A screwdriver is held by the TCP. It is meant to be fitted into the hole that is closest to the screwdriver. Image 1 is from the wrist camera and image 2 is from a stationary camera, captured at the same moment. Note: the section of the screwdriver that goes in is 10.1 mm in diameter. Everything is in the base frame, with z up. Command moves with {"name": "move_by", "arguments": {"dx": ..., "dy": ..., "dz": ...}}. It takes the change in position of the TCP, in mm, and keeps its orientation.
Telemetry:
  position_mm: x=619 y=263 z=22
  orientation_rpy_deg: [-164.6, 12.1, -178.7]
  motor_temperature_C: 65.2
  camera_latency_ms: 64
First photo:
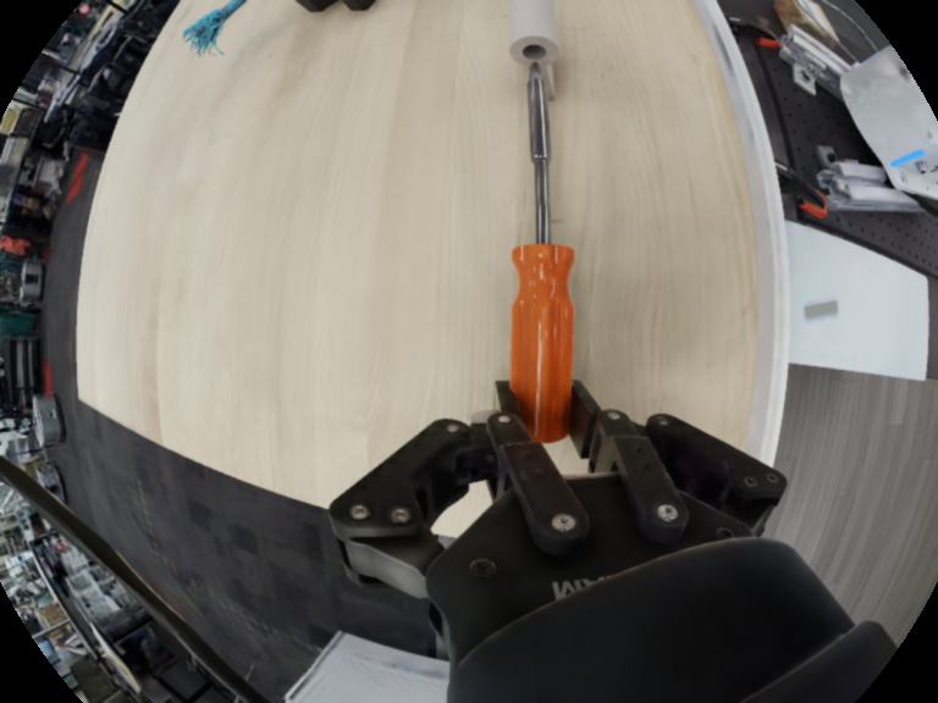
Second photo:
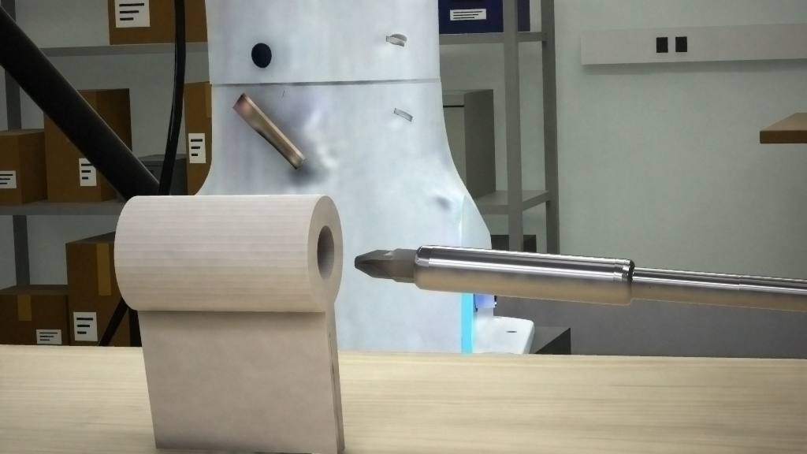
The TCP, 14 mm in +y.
{"name": "move_by", "arguments": {"dx": 0, "dy": 14, "dz": 0}}
